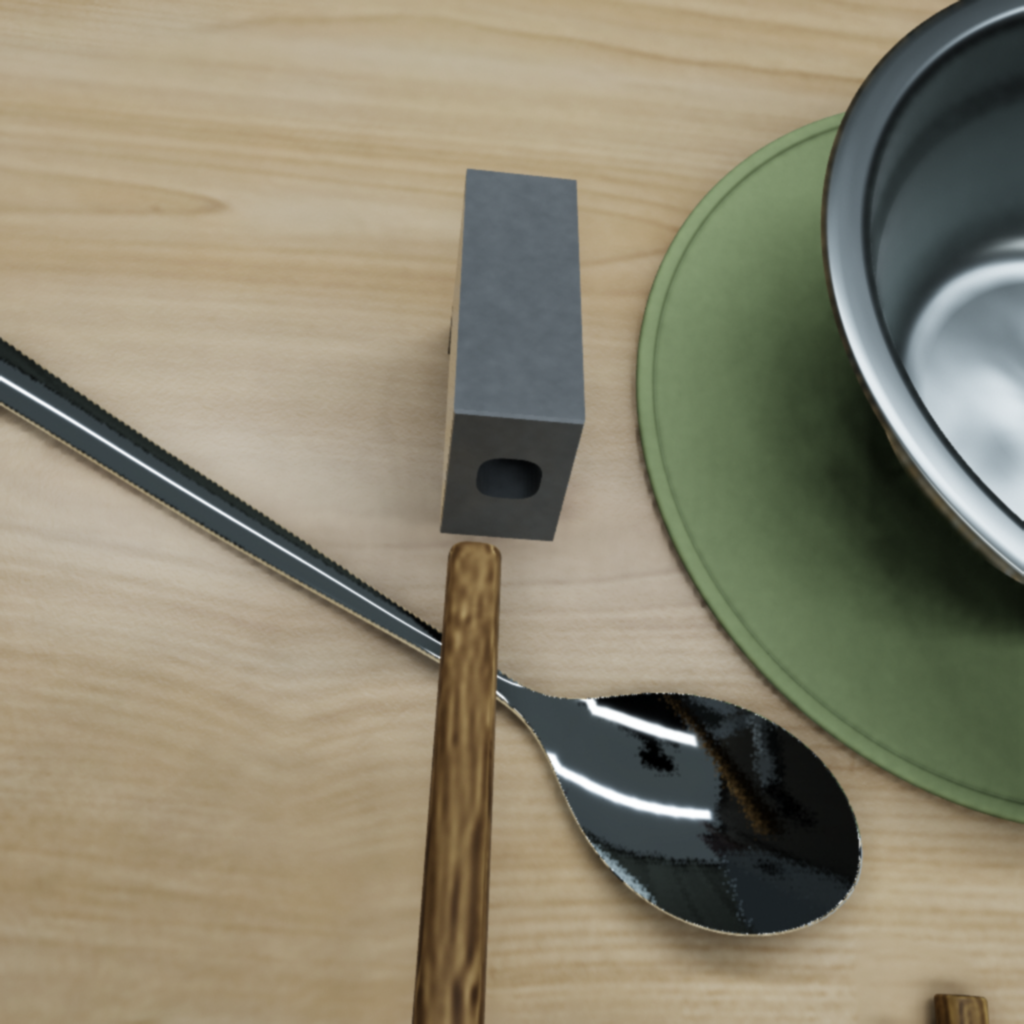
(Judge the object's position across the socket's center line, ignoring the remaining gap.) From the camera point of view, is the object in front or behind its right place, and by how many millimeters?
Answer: In front, 0.6 mm

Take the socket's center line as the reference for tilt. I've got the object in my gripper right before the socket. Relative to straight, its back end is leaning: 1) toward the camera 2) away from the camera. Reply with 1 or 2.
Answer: 1

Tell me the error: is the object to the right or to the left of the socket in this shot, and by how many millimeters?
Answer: To the left, 4.6 millimeters
